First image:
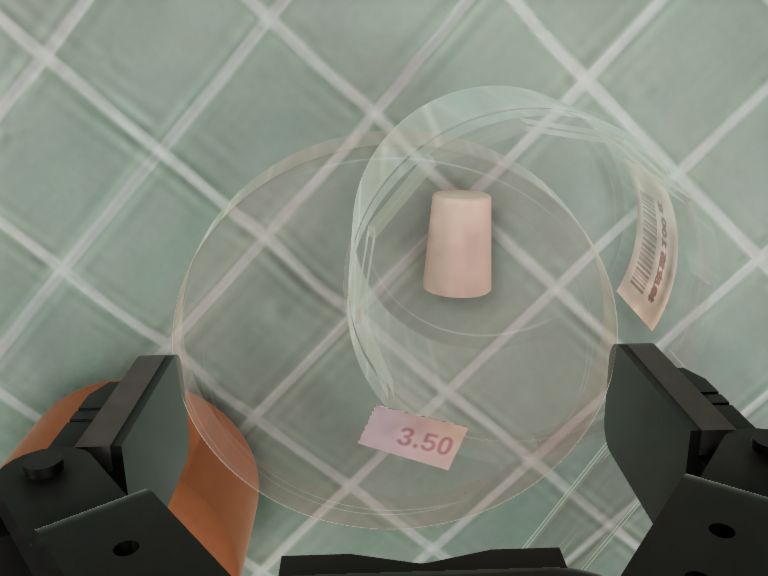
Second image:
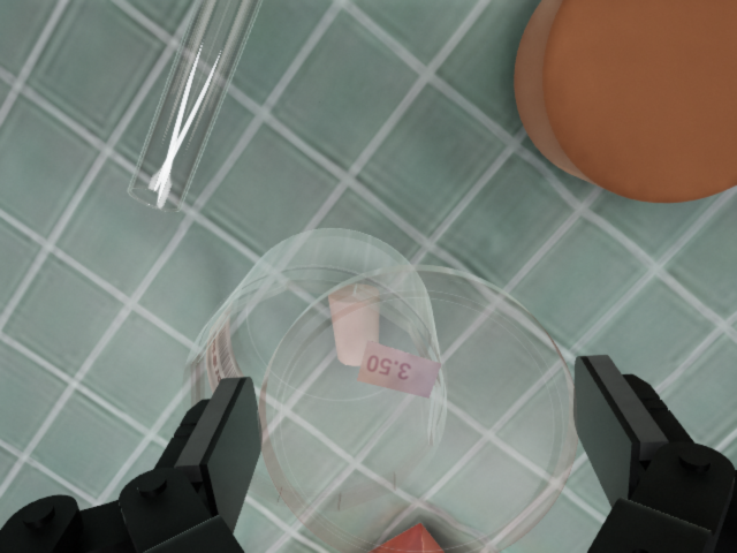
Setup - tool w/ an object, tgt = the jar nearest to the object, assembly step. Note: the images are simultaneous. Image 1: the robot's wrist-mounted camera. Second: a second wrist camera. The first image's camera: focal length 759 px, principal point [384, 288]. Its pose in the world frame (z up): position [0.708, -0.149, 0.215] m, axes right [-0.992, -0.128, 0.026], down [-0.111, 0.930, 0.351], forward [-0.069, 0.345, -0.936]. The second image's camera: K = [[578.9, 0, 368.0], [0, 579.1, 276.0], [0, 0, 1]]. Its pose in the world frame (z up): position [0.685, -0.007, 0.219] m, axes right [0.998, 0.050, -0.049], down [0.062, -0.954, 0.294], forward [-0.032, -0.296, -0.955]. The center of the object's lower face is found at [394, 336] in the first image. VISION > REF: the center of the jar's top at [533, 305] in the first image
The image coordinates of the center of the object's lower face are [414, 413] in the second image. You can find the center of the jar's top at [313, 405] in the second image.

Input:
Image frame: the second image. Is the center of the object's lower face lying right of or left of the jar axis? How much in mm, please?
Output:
28.8 mm right
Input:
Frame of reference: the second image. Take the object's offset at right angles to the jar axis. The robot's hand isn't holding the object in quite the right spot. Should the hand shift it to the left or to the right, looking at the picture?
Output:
It should shift it to the left.
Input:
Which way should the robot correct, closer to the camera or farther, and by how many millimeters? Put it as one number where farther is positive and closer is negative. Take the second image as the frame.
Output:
+7.5 mm
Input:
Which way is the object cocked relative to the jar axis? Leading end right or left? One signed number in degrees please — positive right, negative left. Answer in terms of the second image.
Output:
1
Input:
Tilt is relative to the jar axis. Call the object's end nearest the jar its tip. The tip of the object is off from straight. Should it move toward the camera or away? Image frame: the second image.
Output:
toward
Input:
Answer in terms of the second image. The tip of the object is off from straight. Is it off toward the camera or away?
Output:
away
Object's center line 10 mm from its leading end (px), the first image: [396, 363]
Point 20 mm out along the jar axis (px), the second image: [303, 444]
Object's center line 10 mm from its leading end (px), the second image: [415, 429]
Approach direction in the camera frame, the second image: [0.05, -0.29, 0.95]
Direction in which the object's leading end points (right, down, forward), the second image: [0.06, -0.19, 0.98]
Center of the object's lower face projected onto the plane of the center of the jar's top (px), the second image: [413, 394]
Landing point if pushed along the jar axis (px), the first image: [392, 316]
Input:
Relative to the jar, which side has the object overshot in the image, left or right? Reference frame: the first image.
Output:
Left
